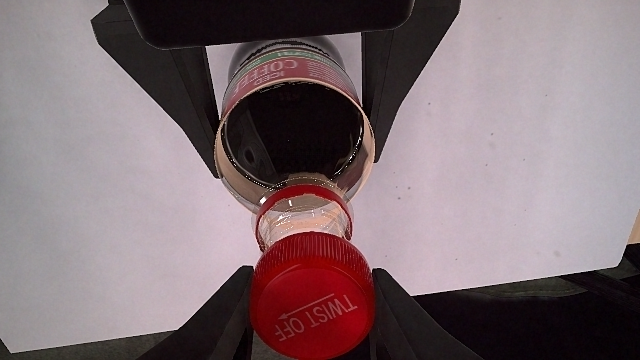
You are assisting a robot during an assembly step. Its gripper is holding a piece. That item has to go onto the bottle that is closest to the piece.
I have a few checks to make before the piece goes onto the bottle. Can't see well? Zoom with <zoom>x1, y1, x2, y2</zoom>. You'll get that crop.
<zoom>150, 90, 420, 360</zoom>
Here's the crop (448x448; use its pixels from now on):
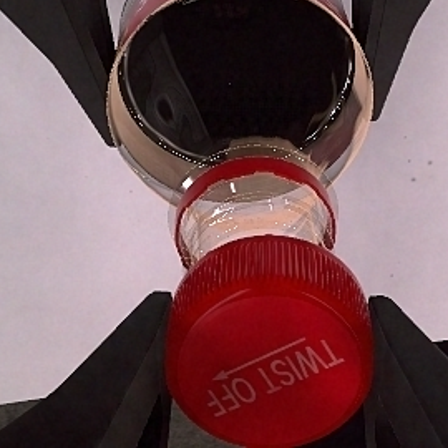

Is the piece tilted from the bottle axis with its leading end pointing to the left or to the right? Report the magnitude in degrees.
Right, 4°

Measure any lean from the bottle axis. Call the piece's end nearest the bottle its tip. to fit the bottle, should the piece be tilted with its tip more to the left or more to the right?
left

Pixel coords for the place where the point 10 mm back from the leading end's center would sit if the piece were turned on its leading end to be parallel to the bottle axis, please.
(275, 370)

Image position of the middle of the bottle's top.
(260, 278)

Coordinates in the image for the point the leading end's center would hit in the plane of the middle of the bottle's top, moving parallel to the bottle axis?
(261, 247)

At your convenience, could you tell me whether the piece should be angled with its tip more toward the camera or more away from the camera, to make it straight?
Toward

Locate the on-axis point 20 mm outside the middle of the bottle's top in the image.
(270, 367)

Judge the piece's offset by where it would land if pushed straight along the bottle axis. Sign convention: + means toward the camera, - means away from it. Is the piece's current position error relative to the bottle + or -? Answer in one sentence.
The error is +.

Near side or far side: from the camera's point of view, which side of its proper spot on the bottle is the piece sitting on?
Near side

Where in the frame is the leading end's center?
(269, 319)

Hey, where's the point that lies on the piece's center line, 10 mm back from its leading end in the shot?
(269, 361)
